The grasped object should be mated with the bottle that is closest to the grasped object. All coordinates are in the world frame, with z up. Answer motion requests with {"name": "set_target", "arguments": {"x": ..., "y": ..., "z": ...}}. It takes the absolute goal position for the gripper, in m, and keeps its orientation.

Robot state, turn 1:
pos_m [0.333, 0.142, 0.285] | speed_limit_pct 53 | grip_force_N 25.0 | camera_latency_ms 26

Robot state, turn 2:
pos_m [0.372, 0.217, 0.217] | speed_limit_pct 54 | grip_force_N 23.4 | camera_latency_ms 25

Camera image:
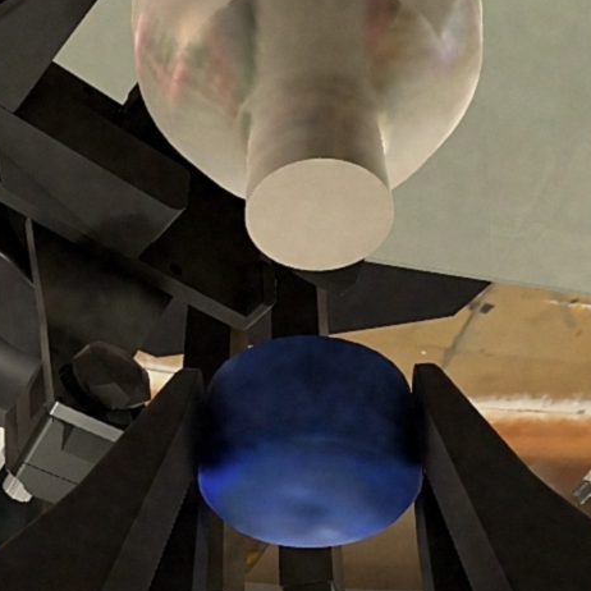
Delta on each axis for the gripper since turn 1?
[0.039, 0.075, -0.068]

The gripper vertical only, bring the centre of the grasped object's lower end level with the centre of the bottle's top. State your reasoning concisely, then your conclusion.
Now at [0.372, 0.217, 0.217]
Move by [0.000, 0.000, -0.033]
x: 0.372 + 0.000 = 0.372
y: 0.217 + 0.000 = 0.217
z: 0.217 - 0.033 = 0.184
Answer: {"name": "set_target", "arguments": {"x": 0.372, "y": 0.217, "z": 0.184}}
